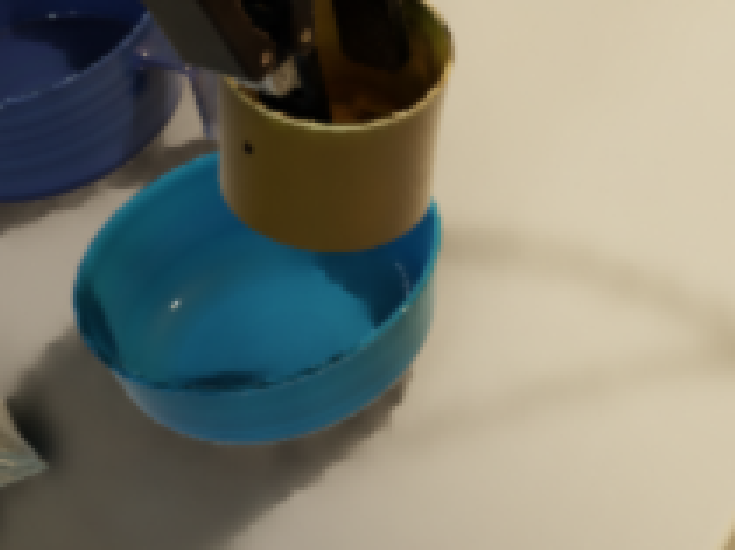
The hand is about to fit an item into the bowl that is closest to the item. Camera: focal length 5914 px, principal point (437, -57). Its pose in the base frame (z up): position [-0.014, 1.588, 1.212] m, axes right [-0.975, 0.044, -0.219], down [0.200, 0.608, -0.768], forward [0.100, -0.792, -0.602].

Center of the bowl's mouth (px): (255, 260)
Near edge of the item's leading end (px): (347, 255)
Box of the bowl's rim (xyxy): [80, 139, 431, 386]
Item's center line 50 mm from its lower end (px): (332, 59)
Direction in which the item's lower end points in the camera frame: [-0.04, 0.75, 0.66]
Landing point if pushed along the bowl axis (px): (357, 280)
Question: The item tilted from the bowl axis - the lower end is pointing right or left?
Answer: Left
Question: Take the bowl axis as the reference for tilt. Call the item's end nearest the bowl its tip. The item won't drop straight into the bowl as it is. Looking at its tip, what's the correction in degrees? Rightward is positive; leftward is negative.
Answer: +14°
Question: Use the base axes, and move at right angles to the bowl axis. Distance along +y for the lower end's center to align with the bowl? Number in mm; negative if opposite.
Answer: -19.1
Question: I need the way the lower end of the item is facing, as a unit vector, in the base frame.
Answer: [0.26, -0.07, -0.96]
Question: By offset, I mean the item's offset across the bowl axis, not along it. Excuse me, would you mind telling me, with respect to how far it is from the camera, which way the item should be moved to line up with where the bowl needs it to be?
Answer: Farther from the camera
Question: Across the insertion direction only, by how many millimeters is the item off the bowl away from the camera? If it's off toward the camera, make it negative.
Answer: -24.3 mm
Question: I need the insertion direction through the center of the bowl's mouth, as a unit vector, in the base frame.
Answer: [0.00, 0.00, -1.00]
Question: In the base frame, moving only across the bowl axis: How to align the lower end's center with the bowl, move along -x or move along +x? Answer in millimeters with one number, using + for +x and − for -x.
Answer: 31.8
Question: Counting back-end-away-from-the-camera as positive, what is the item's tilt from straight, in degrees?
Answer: -7 degrees
